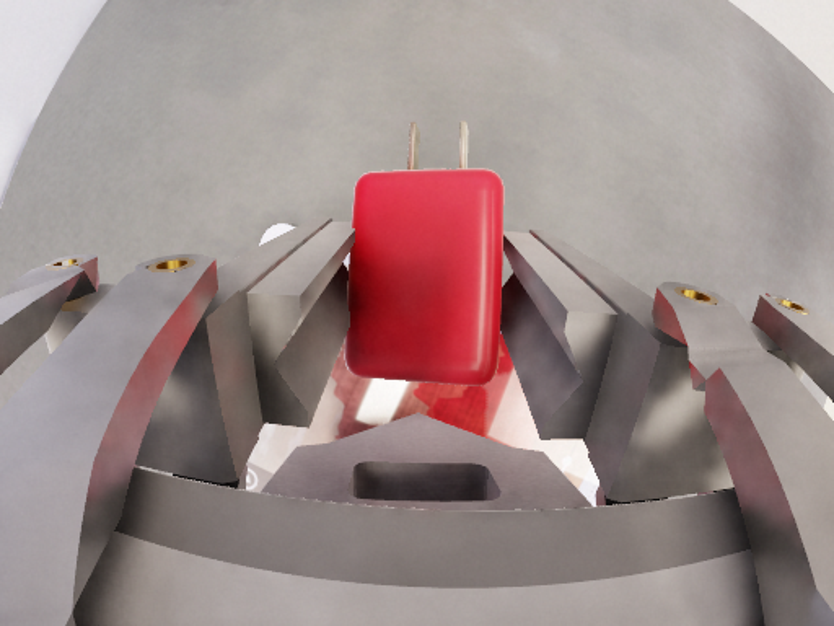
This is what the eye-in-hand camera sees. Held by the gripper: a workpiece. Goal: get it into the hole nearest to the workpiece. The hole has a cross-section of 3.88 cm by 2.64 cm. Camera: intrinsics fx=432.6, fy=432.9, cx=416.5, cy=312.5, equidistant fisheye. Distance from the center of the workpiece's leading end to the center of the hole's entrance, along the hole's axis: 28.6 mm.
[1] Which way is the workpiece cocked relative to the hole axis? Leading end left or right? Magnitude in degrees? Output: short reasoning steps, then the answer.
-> Leading end at (423, 377)
50 mm back along its center line: (431, 175)
If it were straight, that would be at (429, 175)
The difference has a component of 1.9 px right
At about 4.02 px/mm, that's 1.9 / 4.02 = 0.5 mm
Its rear end leans asin(0.5 / 50) = 1° that way, so its leading end points left
Answer: left, 1 degree
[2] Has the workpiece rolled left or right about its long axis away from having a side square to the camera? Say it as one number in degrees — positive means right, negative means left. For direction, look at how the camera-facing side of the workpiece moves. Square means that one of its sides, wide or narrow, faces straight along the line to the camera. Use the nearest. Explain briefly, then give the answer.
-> Across its leading end, its midline runs from (358, 372) to (492, 381)
Square to the camera, that would run from (355, 374) to (491, 379)
So it's rolled about 11° left
Answer: -11
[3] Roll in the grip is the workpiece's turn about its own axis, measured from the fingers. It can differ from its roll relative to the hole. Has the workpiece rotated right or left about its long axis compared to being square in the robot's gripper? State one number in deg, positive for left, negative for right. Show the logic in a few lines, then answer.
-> Across its leading end, its midline runs from (358, 372) to (492, 381)
Square in the fingers, that would run from (355, 374) to (491, 379)
So it's rolled about 12° left
Answer: +12
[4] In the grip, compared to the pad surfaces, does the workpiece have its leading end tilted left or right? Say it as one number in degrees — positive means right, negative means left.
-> +1
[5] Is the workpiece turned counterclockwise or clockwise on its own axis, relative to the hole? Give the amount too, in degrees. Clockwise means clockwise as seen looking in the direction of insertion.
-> clockwise, 13 degrees
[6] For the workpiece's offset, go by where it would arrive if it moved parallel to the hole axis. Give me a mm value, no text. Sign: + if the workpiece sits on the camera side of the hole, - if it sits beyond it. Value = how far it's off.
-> 3.8
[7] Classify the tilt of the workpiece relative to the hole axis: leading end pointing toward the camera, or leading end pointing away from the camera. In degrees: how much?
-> 0 degrees
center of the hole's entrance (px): (423, 480)
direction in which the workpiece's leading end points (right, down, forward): [-0.04, 1.00, 0.02]
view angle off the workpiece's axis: 80 degrees
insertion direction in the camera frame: [-0.03, 1.00, 0.01]
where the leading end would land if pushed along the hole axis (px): (419, 485)
